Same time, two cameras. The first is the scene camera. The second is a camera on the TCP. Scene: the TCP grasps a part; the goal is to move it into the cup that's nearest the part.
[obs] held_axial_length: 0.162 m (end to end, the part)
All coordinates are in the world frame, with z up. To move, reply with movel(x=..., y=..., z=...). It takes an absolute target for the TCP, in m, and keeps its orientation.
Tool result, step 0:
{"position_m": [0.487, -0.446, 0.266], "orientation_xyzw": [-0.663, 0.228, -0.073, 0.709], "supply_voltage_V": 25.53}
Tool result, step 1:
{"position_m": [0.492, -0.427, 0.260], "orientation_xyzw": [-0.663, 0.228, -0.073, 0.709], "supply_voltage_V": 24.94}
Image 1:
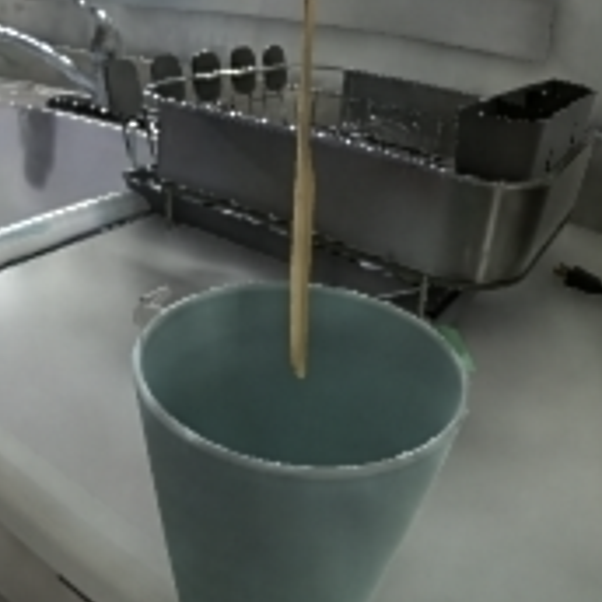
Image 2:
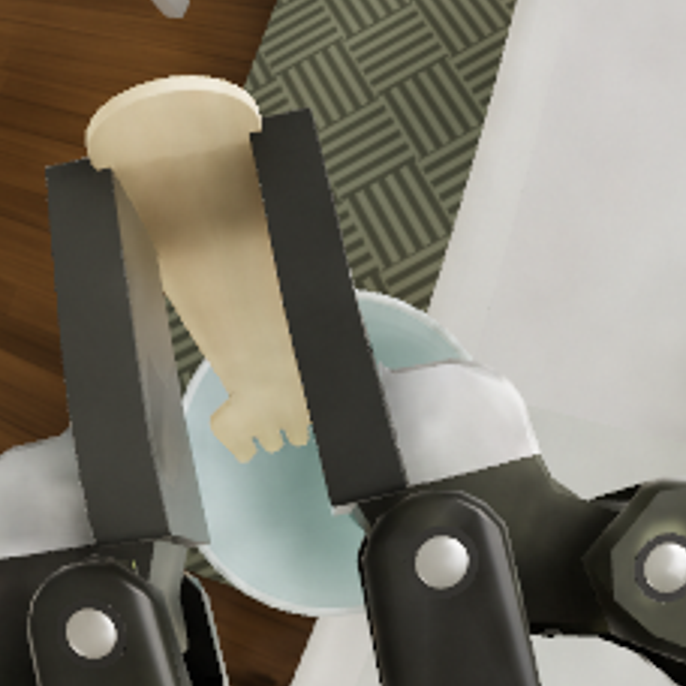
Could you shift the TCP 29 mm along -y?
movel(x=0.492, y=-0.456, z=0.260)
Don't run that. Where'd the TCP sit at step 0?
[0.487, -0.446, 0.266]
